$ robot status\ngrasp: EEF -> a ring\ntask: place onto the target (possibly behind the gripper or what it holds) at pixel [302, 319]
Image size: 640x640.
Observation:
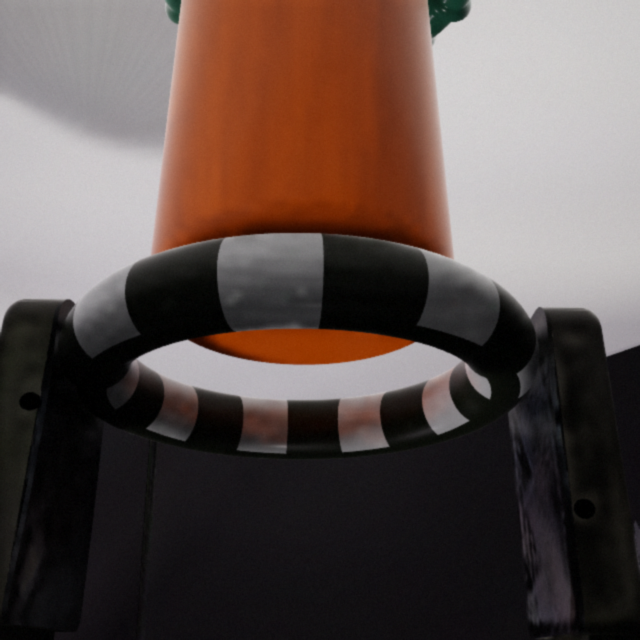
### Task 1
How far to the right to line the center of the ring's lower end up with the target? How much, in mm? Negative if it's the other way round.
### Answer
+0.2
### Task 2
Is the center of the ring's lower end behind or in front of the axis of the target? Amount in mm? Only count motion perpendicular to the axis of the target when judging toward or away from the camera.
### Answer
Behind, 2.1 mm
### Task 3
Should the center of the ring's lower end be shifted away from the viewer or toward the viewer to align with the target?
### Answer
Toward
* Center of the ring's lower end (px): [300, 338]
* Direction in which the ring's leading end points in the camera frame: [-0.01, -0.91, 0.42]
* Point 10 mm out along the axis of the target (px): [301, 391]
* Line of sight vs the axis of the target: 65.4 deg
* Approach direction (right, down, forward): [0.00, -0.91, 0.42]
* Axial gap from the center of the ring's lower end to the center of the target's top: 1.9 mm
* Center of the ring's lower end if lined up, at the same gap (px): [302, 332]
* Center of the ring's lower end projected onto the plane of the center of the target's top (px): [300, 325]
